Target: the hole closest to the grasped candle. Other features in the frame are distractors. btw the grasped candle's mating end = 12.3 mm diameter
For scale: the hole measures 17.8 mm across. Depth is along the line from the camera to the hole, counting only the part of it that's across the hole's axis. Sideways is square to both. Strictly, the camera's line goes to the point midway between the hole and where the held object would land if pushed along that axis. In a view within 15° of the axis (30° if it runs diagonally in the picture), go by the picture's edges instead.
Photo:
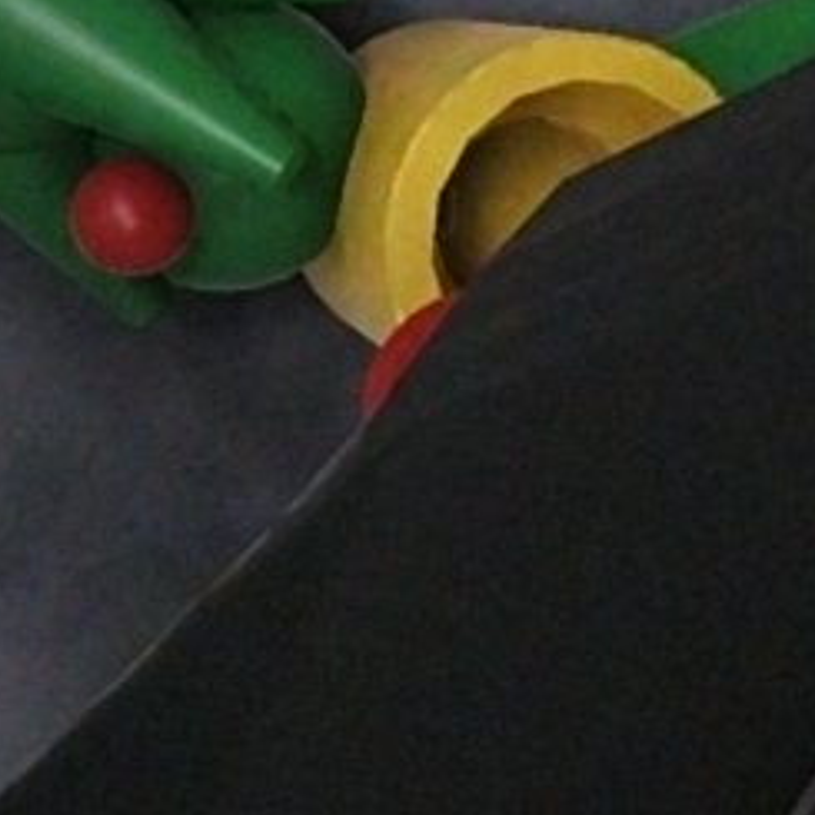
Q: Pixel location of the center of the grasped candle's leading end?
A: (462, 402)

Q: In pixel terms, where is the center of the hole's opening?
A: (585, 238)

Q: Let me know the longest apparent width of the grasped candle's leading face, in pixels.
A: 226 px

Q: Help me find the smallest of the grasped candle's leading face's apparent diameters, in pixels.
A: 206 px

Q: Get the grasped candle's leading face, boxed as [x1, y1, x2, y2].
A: [355, 291, 564, 513]

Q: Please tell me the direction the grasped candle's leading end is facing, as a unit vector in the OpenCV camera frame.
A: [-0.45, -0.02, 0.89]

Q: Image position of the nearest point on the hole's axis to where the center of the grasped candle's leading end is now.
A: (621, 251)

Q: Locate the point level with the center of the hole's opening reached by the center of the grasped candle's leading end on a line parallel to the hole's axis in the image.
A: (433, 381)

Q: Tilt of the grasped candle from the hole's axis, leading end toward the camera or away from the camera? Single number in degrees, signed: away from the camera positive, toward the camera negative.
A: 0

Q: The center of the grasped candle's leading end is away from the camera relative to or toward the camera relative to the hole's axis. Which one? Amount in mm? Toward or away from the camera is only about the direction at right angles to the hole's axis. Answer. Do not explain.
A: toward, 4 mm

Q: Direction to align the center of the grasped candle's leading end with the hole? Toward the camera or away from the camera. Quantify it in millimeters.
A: away, 4 mm
